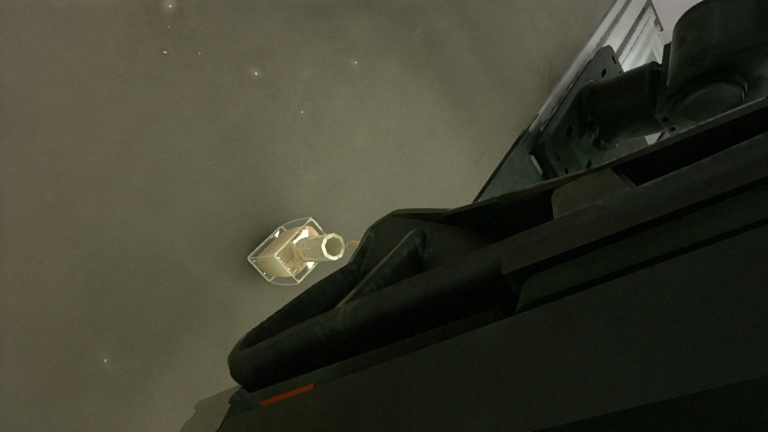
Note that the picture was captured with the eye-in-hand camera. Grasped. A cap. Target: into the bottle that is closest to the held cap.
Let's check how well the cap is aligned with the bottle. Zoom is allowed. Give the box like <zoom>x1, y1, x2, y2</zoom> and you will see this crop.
<zoom>300, 210, 400, 310</zoom>
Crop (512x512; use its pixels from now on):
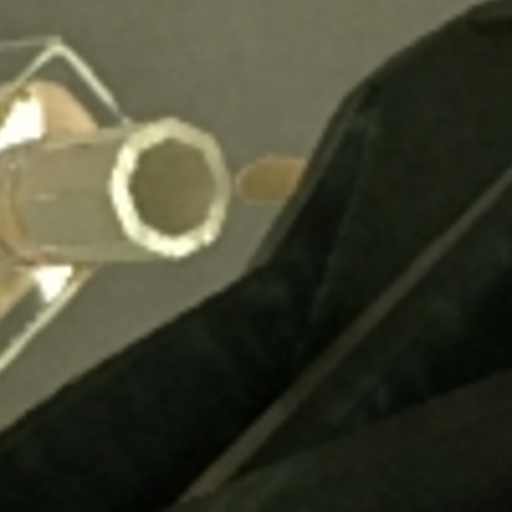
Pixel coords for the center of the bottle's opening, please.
[172, 187]
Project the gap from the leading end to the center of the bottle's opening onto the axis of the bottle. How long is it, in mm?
2.0 mm
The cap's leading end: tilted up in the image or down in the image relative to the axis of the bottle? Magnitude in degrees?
Up, 5°
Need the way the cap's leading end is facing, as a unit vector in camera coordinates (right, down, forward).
[-0.55, 0.02, 0.84]
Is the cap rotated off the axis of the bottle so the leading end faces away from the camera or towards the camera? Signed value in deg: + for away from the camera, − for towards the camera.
+3
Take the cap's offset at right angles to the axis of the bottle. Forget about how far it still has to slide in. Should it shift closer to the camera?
Yes
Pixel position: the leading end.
[247, 178]
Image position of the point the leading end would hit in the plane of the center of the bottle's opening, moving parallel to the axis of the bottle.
[234, 180]
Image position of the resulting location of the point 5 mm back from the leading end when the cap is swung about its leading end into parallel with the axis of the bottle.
[280, 175]
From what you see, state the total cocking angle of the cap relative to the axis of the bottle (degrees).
6°
